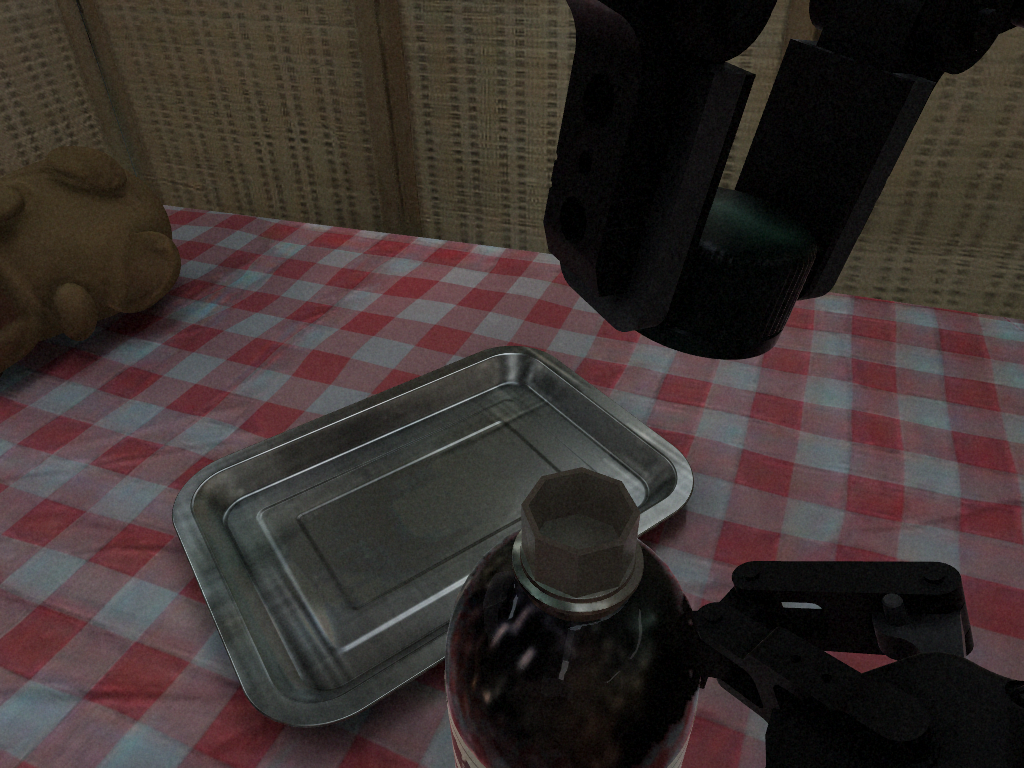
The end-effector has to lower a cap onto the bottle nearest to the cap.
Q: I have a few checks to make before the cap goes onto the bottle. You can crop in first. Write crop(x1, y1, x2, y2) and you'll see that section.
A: crop(350, 90, 960, 700)
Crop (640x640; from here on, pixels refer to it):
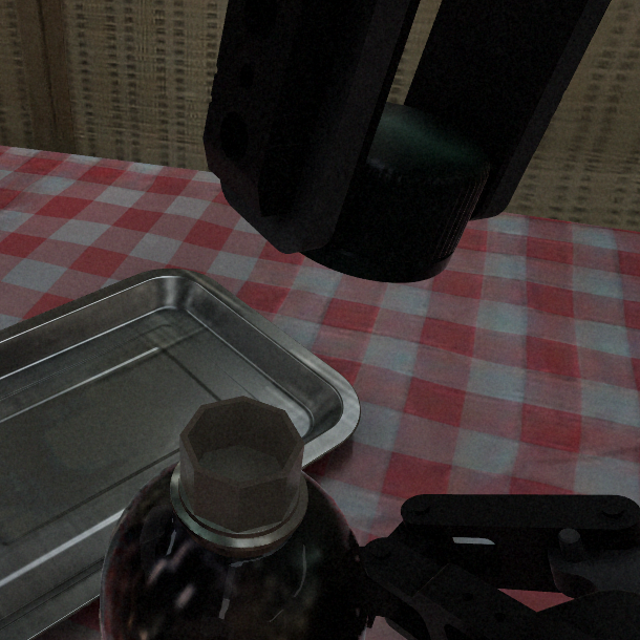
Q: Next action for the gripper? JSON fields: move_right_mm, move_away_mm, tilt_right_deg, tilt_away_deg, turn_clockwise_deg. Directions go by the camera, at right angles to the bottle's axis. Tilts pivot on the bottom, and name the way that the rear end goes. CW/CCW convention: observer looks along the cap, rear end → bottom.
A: {"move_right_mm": -16.5, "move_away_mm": -6.2, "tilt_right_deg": -10, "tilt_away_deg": -2, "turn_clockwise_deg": 0}
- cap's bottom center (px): (358, 231)
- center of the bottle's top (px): (241, 438)
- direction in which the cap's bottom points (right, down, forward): [-0.15, 0.79, 0.59]
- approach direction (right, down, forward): [0.02, 0.80, 0.60]
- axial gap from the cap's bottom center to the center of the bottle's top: 45.5 mm
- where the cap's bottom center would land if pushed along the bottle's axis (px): (327, 427)
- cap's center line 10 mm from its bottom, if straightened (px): (366, 175)
